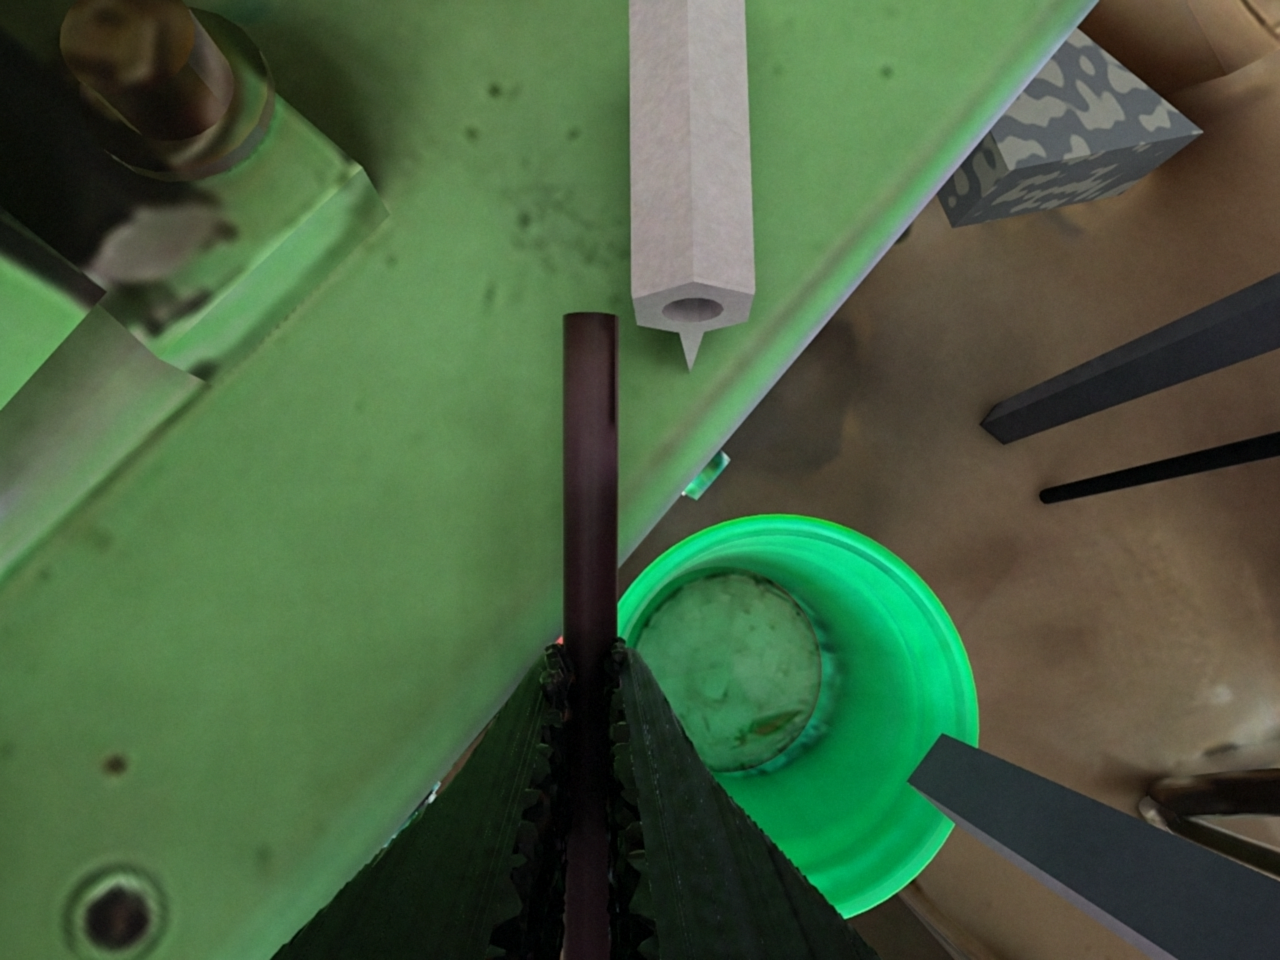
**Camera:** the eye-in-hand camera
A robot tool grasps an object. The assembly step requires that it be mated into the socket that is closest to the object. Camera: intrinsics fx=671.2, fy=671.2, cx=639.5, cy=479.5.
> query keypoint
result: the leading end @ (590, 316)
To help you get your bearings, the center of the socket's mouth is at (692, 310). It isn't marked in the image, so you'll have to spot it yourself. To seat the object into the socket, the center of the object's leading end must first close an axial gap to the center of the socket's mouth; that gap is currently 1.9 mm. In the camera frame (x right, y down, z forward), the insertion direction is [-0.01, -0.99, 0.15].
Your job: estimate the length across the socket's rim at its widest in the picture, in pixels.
63
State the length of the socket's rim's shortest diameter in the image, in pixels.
24
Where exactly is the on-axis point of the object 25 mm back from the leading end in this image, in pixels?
(590, 502)
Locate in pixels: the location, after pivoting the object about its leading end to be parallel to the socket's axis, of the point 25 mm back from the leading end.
(590, 502)
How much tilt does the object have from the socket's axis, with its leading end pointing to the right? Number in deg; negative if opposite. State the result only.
1
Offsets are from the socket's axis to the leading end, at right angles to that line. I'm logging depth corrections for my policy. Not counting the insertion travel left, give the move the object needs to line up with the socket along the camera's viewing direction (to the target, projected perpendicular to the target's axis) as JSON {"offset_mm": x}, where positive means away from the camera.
{"offset_mm": 2.9}
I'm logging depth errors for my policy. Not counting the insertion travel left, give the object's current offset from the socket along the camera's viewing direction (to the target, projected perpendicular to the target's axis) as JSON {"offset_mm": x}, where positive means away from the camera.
{"offset_mm": -2.9}
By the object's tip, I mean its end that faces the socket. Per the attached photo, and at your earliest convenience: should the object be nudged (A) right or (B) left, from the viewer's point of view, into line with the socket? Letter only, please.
A
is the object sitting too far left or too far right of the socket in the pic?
too far left
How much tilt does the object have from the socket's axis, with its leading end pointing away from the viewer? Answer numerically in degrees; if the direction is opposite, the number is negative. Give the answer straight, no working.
-12
